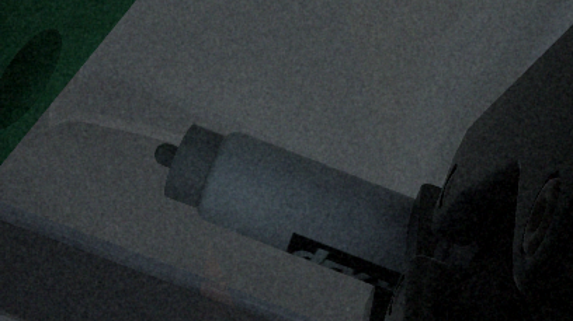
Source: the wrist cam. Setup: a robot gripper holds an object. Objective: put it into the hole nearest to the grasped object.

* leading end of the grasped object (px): (155, 150)
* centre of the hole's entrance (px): (27, 78)
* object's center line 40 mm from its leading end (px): (358, 228)
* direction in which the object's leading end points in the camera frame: [-0.93, -0.36, -0.01]
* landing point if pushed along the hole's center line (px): (32, 82)
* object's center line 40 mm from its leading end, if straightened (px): (345, 256)

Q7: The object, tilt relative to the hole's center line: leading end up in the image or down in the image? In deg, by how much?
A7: down, 8.0°

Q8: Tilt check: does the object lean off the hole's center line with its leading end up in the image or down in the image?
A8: down

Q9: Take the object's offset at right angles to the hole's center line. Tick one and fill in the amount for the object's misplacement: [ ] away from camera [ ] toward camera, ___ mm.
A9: Away from camera, 3.3 mm

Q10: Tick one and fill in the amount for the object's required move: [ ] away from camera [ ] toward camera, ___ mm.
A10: Toward camera, 3.3 mm
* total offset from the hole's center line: 3.3 mm
